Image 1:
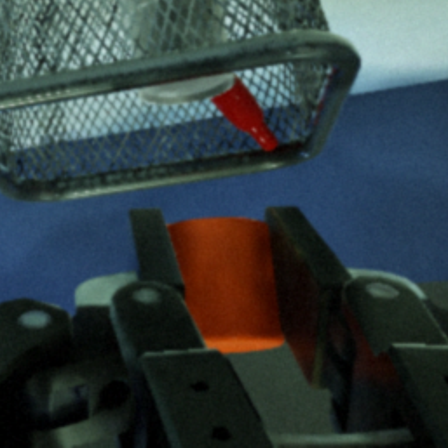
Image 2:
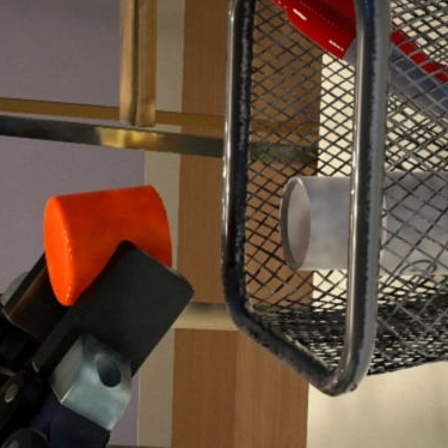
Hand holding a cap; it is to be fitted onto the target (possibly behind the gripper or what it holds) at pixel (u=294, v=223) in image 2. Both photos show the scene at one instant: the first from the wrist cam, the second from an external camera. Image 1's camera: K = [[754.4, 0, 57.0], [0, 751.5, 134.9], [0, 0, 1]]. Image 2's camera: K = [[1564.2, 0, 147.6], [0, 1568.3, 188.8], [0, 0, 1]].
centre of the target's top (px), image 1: (185, 89)
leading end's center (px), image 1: (208, 232)
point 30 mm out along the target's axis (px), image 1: (205, 209)
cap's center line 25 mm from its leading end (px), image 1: (220, 346)
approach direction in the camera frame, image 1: [-0.10, -0.95, 0.29]
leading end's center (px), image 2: (155, 239)
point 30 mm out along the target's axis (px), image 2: (179, 224)
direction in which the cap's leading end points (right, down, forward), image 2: [0.95, -0.10, 0.28]
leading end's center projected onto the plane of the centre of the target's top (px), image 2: (293, 238)
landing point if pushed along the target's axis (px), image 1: (185, 84)

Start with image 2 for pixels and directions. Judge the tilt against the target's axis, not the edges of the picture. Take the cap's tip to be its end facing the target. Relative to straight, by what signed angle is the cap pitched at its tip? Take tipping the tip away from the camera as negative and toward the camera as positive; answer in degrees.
-2°

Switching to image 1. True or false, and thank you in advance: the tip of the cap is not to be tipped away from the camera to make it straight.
True

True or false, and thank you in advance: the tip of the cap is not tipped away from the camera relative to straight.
False

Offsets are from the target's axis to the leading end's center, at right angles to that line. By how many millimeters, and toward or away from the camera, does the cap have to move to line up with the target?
3.8 mm away from the camera.

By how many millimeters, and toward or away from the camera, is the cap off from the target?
3.8 mm toward the camera.
